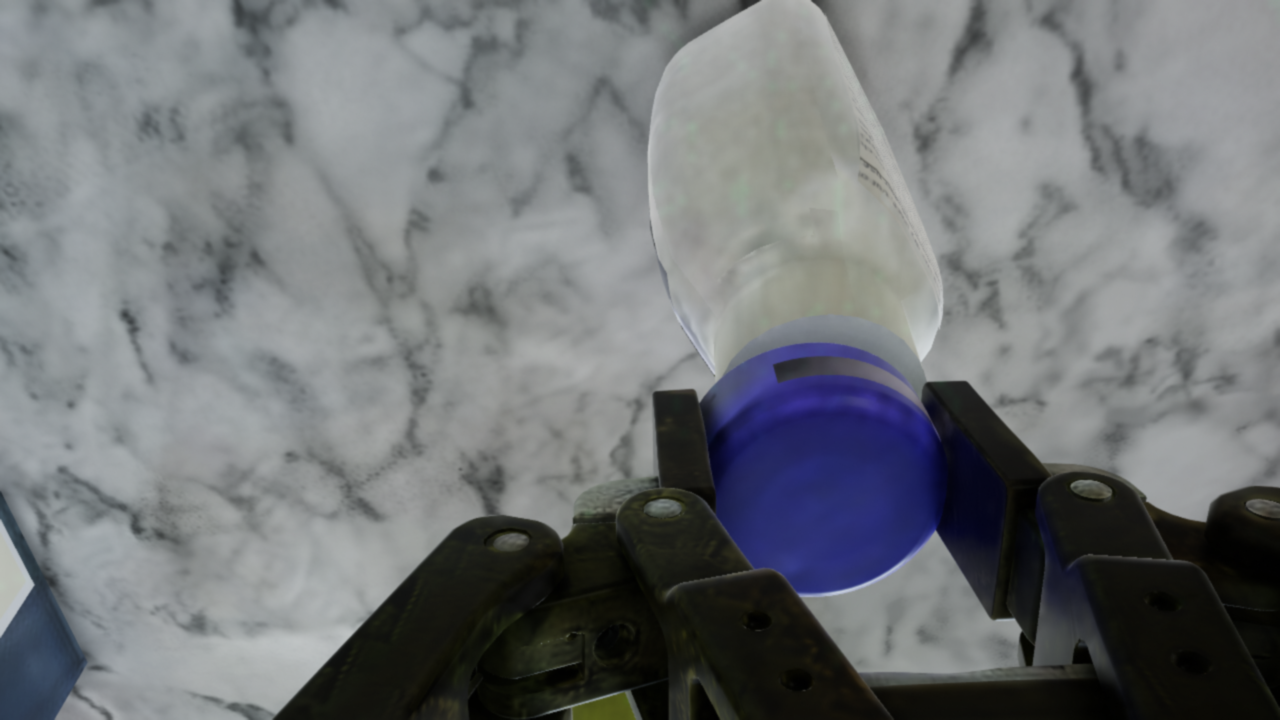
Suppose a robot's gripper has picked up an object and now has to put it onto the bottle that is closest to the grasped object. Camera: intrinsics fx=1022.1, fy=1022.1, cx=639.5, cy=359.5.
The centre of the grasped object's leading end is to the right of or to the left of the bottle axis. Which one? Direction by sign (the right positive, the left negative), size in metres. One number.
-0.0040
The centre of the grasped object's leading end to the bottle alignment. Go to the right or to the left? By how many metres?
0.0040 m right
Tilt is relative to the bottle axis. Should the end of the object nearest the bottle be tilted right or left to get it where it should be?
right
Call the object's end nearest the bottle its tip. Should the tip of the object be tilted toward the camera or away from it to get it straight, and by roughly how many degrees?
Toward the camera, 5.4°
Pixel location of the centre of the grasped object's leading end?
(804, 444)
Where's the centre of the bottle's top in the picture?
(821, 401)
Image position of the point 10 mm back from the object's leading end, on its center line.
(814, 478)
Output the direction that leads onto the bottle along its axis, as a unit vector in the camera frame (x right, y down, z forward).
[0.04, -0.57, 0.82]
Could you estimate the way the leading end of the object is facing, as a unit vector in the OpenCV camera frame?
[-0.03, -0.47, 0.88]
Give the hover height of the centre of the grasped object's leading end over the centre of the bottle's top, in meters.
0.0103
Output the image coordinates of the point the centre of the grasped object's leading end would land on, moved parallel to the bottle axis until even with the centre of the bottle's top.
(798, 406)
